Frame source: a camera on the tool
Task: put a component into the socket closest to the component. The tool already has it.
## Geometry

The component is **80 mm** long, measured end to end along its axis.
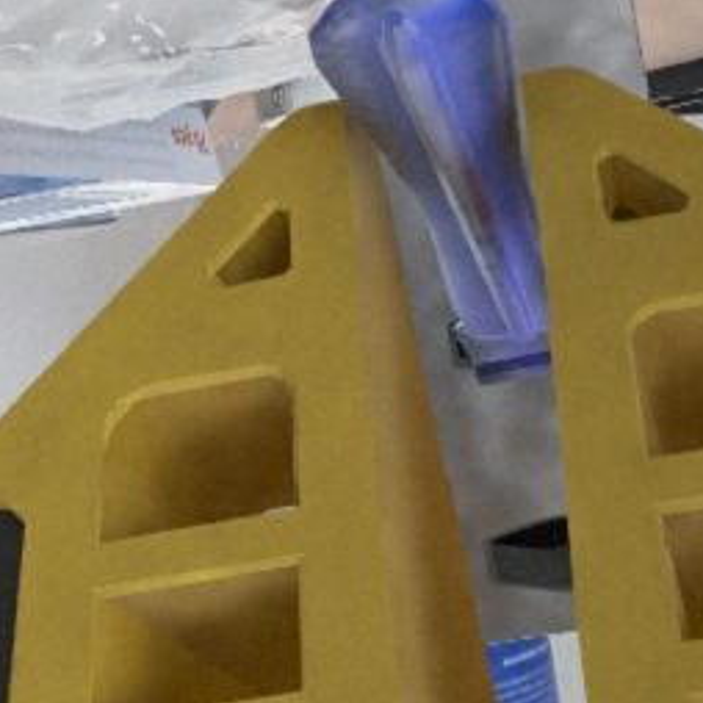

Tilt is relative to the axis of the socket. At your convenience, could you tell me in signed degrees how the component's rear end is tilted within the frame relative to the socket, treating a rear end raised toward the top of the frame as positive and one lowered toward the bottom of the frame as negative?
+15°
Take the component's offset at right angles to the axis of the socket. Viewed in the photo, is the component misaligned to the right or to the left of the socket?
Right
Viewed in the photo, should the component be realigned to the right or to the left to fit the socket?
Left
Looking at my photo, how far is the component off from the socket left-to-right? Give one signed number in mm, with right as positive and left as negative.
+1 mm
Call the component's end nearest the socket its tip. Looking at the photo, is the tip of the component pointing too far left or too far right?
It's pointing too far right.
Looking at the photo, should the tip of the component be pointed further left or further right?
It should be pointed further left.
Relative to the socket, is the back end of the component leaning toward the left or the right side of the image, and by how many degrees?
Toward the left side, 8 degrees
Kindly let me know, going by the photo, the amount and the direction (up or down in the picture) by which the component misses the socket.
Down, 2 mm
